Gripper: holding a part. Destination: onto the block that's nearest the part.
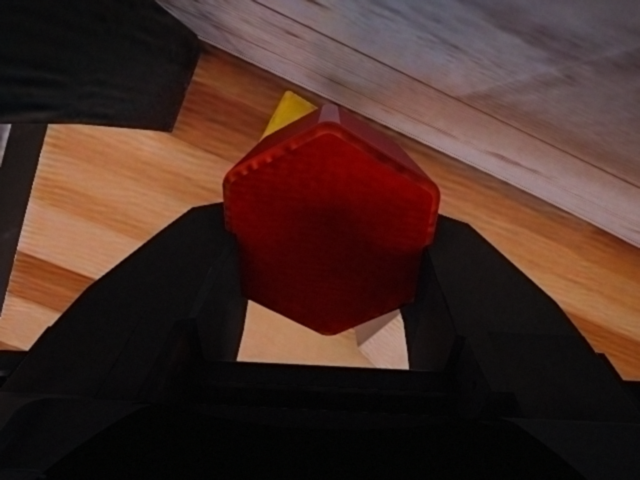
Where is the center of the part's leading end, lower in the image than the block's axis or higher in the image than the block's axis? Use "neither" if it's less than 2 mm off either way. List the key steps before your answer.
Leading end at x=329, y=183, block at x=305, y=161
Gap along the axis ≈ 6.9 mm
Pushed straight on, it lands at x=328, y=180
Its miss has a component of 19.2 px down in the image
Scale that way ≈ 3.45 px/mm
Offset = 19.2 / 3.45 = 5.6 mm
Final answer: Lower

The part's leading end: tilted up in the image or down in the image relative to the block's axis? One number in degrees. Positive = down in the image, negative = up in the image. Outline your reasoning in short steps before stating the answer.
Leading end at x=329, y=183
30 mm back along its center line: x=328, y=222
If it were straight, that would be at x=333, y=202
The difference has a component of 20.0 px down in the image
At about 4.82 px/mm, that's 20.0 / 4.82 = 4.1 mm
Its back end leans asin(4.1 / 30) = 8° that way, so its leading end points up in the image
Final answer: -8

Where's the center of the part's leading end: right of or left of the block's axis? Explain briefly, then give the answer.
Leading end at x=329, y=183, block at x=305, y=161
Gap along the axis ≈ 6.9 mm
Pushed straight on, it lands at x=328, y=180
Its miss has a component of 23.3 px right
Scale that way ≈ 3.42 px/mm
Offset = 23.3 / 3.42 = 6.8 mm
Final answer: Right

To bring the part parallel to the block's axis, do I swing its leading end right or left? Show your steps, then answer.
Leading end at x=329, y=183
30 mm back along its center line: x=328, y=222
If it were straight, that would be at x=333, y=202
The difference has a component of 4.8 px left
At about 4.9 px/mm, that's 4.8 / 4.9 = 1.0 mm
Its back end leans asin(1.0 / 30) = 2° that way, so its leading end points right
Final answer: Left

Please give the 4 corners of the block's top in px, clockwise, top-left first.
x=286, y=89, x=372, y=141, x=322, y=226, x=239, y=180

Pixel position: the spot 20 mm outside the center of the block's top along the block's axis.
x=302, y=167

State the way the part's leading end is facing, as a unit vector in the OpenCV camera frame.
[0.03, -0.40, 0.92]

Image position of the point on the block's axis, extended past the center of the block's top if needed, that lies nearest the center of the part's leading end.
x=304, y=163

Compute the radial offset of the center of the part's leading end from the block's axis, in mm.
8.8 mm
